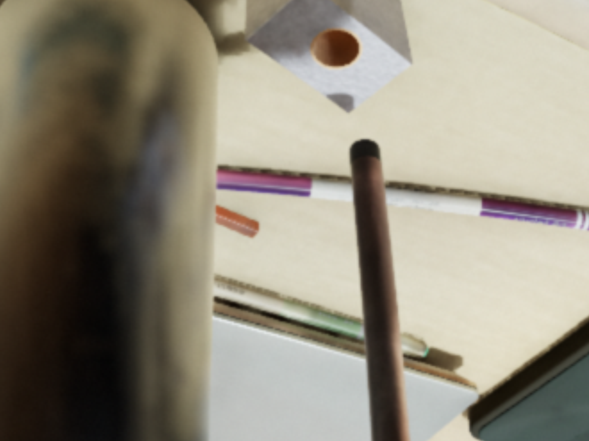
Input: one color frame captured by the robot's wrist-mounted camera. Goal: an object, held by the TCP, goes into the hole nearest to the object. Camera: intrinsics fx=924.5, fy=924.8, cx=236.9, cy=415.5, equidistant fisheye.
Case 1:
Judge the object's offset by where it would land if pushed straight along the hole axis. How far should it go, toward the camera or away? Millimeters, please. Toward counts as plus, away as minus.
+18 mm
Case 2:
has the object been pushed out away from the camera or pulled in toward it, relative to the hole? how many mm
pushed out away from the camera, 18 mm
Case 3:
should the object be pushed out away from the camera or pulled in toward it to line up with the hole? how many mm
pulled in toward the camera, 18 mm
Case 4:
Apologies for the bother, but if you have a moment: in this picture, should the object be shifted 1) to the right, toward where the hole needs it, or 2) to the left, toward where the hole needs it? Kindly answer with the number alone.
2
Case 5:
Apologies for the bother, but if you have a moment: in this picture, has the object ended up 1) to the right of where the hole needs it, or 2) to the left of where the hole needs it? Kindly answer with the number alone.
1
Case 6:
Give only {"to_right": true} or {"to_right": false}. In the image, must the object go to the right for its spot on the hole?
{"to_right": false}
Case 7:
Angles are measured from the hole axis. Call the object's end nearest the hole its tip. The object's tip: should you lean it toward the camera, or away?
away
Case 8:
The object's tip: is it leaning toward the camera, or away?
toward
